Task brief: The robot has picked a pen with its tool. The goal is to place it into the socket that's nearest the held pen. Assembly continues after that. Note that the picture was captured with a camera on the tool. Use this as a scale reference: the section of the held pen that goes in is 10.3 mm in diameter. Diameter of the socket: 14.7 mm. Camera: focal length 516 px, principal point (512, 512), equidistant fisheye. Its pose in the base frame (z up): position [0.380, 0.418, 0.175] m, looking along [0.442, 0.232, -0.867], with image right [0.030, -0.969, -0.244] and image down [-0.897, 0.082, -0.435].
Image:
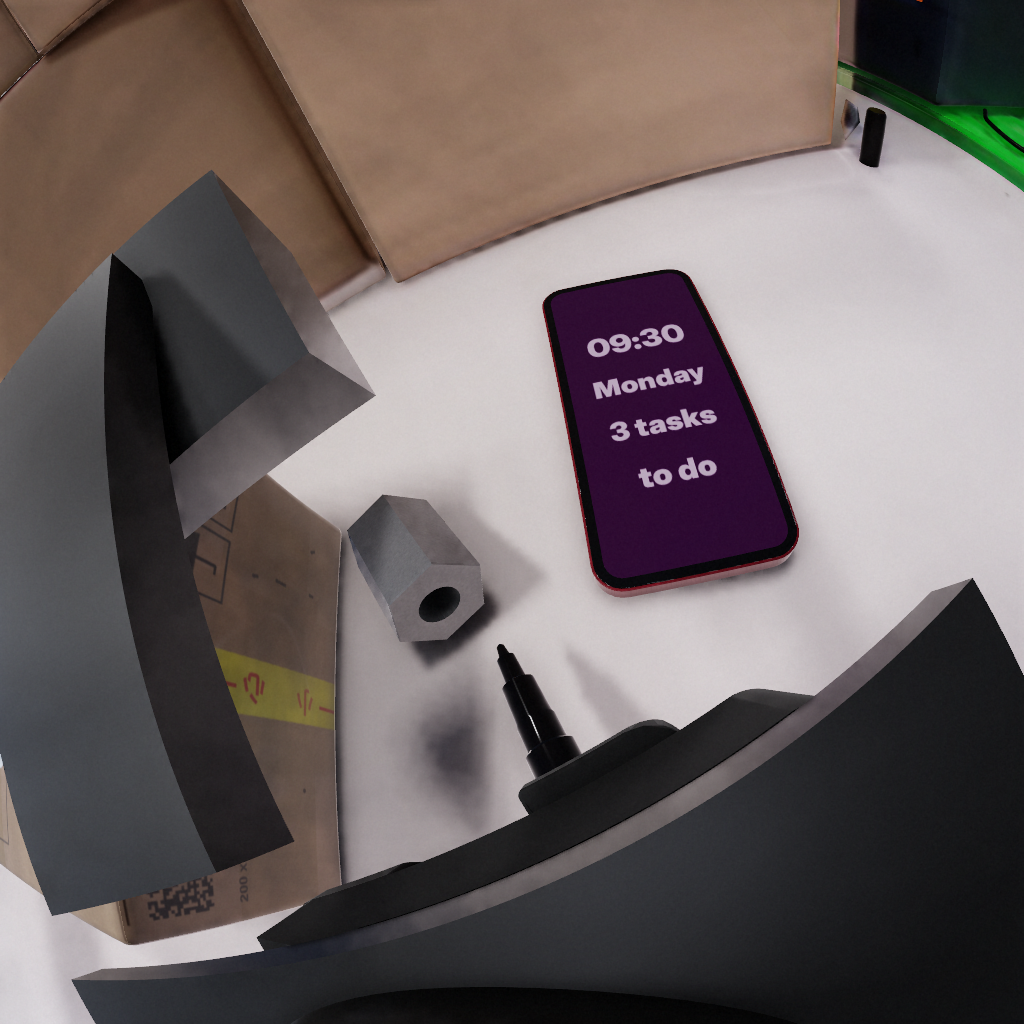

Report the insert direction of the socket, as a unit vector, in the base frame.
[0.74, 0.63, -0.24]
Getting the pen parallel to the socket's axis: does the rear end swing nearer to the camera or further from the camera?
Nearer
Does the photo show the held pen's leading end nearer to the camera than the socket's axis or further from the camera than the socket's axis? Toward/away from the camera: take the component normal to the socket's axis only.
Further
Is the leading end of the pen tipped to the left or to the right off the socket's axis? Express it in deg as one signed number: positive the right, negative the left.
11
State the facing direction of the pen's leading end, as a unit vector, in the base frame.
[0.85, 0.47, -0.22]
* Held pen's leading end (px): (499, 643)
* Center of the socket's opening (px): (439, 604)
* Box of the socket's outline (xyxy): [418, 586, 460, 622]
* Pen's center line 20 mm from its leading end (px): (525, 698)
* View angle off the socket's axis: 50°
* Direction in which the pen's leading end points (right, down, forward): [-0.38, -0.63, 0.68]
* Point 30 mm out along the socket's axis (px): (486, 670)
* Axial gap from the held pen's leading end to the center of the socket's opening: 21.5 mm
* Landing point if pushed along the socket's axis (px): (465, 600)
